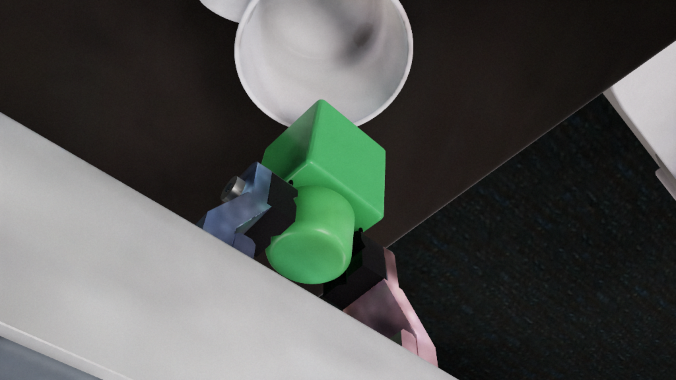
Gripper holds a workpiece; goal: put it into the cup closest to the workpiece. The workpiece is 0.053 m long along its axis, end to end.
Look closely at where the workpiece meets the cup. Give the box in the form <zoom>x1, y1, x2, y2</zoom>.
<zoom>130, 0, 510, 380</zoom>
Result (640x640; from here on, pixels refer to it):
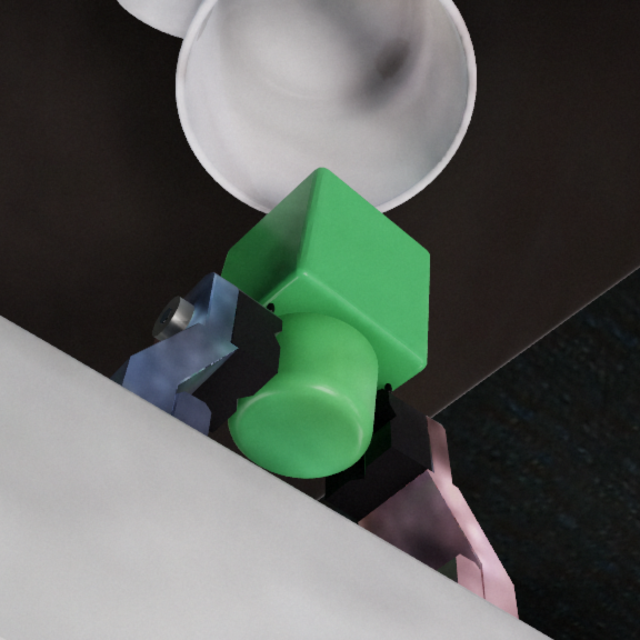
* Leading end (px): (328, 252)
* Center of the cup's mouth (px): (326, 93)
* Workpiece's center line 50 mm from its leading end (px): (300, 423)
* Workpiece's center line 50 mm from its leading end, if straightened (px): (337, 410)
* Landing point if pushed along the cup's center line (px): (326, 208)
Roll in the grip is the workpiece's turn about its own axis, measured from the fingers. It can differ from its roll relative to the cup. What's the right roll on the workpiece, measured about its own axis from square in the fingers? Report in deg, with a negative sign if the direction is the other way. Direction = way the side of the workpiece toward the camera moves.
1
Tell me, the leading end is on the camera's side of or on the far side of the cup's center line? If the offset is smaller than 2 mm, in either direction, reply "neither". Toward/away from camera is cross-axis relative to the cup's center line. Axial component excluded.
Far side
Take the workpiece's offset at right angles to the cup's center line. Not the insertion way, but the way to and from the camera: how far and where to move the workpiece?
28 mm closer to the camera
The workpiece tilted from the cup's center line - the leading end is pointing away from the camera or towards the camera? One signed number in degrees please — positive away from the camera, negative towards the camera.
-4
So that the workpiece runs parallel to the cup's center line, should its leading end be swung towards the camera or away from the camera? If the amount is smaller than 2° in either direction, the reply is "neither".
Away
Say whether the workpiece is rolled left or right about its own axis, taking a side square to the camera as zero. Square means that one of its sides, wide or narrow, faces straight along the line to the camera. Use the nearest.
Right
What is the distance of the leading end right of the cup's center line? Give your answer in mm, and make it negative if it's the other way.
-2
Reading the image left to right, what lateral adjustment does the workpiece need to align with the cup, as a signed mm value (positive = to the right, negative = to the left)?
+2 mm
